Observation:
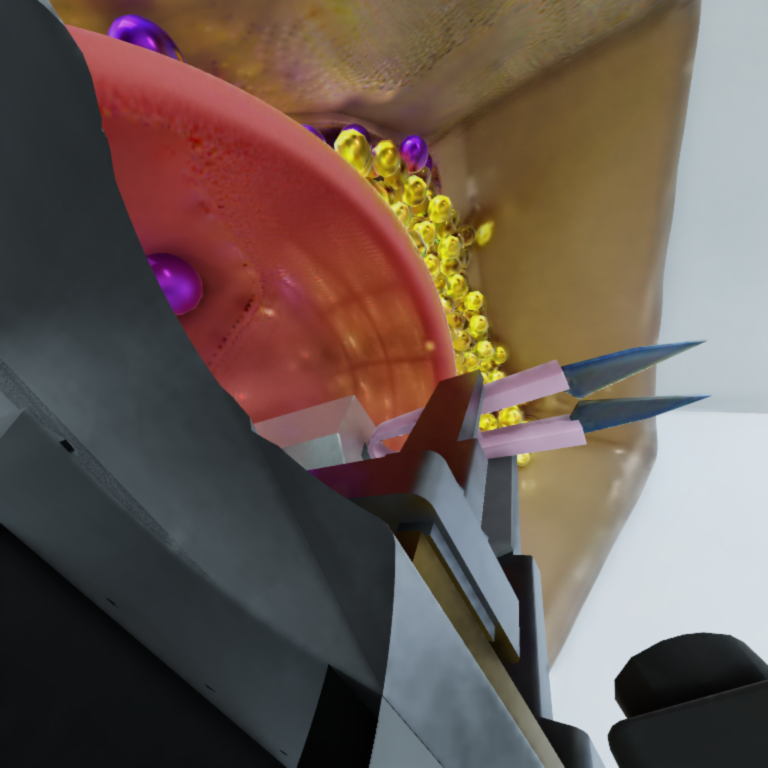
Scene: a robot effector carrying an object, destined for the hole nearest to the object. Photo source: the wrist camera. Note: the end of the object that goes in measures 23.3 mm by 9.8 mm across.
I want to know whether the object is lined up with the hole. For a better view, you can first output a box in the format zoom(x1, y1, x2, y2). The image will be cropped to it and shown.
zoom(310, 320, 580, 590)
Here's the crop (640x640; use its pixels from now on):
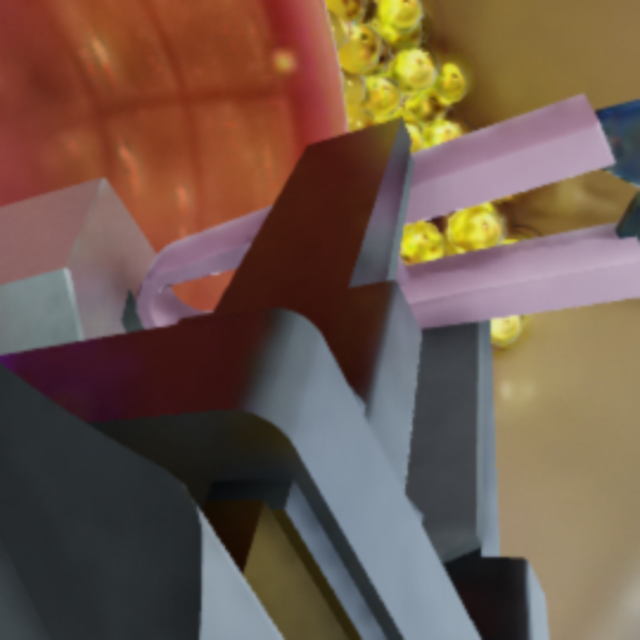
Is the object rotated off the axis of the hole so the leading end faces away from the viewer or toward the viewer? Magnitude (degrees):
away, 17 degrees
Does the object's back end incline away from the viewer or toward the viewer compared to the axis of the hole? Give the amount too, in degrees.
toward, 17 degrees
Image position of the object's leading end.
(150, 309)
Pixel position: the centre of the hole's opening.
(148, 359)
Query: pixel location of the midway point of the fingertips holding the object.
(399, 238)
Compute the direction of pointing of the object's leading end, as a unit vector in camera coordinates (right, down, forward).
[-0.84, 0.30, 0.44]
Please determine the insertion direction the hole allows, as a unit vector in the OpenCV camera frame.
[-0.95, 0.28, 0.17]
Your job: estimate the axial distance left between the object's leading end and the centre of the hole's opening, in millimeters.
1.9 mm
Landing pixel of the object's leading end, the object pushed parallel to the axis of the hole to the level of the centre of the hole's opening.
(140, 311)
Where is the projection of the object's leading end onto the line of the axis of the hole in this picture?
(158, 356)
